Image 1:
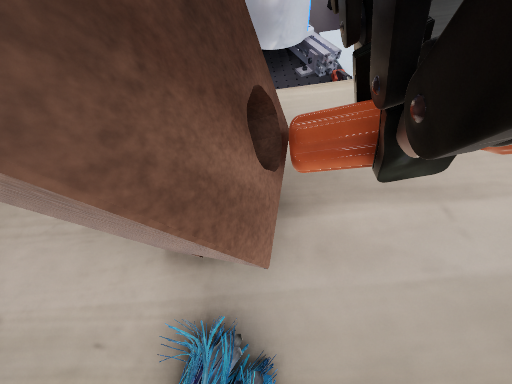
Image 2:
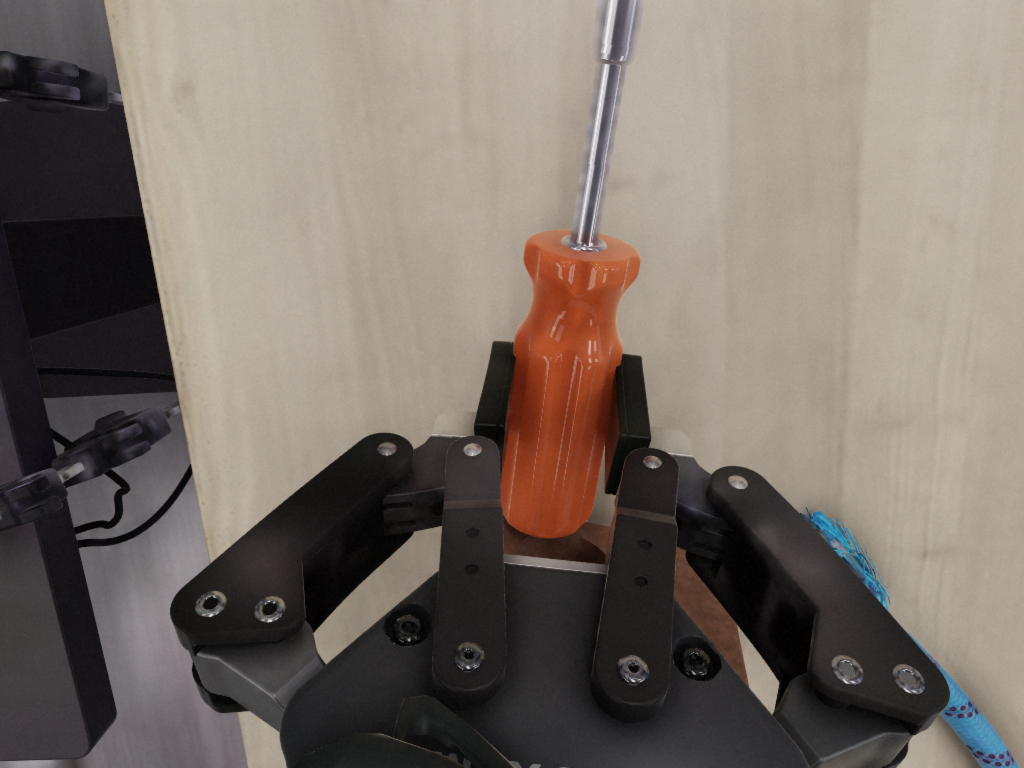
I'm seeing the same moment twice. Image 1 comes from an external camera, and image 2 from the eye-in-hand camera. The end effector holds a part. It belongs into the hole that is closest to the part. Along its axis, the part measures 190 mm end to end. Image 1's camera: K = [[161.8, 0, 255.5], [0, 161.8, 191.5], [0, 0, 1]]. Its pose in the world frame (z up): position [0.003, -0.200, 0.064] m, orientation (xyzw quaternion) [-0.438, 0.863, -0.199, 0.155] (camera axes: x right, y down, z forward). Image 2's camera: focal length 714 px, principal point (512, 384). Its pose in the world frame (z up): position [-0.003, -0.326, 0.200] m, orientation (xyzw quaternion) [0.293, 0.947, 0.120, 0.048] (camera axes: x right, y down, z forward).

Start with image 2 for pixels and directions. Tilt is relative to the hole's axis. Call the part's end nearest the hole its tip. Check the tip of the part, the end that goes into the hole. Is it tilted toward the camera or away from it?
Toward the camera
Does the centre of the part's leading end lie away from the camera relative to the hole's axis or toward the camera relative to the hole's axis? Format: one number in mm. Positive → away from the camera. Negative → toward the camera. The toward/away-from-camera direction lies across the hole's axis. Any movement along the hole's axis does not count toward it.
17.0
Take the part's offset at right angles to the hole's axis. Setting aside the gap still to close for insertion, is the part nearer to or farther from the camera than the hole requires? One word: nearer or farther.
farther
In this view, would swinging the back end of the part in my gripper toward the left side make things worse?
Yes
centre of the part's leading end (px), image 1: (291, 146)
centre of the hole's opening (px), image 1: (268, 131)
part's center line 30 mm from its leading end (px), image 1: (356, 137)
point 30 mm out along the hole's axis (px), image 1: (349, 112)
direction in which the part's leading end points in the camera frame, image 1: [-0.94, 0.06, 0.32]
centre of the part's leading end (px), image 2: (542, 515)
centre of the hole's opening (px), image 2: (564, 577)
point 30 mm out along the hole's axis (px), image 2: (590, 504)
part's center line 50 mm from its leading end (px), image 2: (564, 370)
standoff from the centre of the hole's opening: 3.9 mm
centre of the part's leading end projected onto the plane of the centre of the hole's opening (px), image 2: (539, 523)
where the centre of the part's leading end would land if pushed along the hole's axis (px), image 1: (283, 148)
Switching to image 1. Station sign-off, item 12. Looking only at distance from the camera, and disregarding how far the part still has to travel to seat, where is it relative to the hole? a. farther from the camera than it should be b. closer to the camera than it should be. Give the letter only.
a
